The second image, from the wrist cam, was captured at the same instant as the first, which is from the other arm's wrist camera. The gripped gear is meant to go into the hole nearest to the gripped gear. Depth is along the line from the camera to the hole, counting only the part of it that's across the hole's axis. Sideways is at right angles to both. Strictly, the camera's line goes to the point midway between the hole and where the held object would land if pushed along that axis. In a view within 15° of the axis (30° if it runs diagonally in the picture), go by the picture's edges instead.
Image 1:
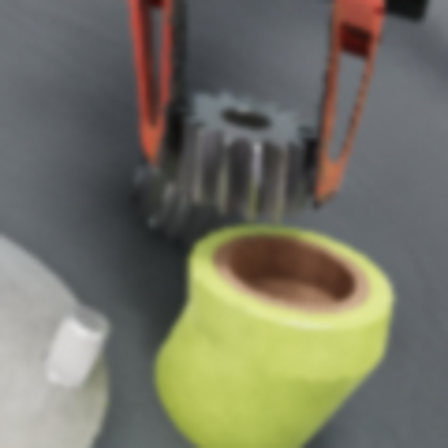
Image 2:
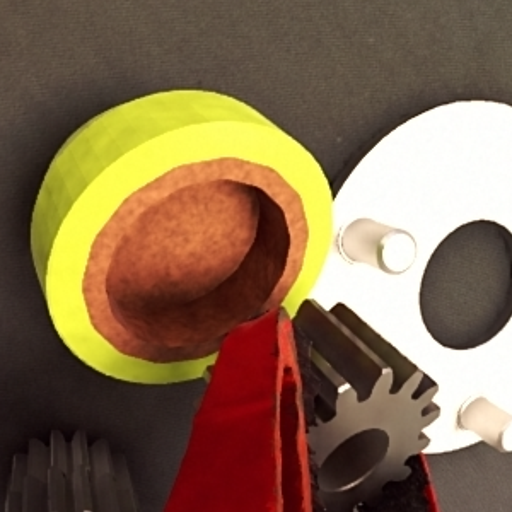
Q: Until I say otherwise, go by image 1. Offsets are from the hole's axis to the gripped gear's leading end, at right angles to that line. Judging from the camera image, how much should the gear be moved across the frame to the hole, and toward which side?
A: 17.2 mm toward the right
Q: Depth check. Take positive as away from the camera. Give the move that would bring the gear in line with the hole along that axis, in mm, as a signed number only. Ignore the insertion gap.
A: -5.1
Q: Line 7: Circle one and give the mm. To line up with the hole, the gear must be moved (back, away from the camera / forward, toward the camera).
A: Forward, toward the camera, 5.1 mm
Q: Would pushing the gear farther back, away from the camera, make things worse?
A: Yes
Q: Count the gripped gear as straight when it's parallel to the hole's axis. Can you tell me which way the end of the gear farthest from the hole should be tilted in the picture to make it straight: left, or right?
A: Left
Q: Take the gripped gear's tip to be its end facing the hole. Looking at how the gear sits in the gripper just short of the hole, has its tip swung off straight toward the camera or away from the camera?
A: Its tip has swung 4° away from the camera.
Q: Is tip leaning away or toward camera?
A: away
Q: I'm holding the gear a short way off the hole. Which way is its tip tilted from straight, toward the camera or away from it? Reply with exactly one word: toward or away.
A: away
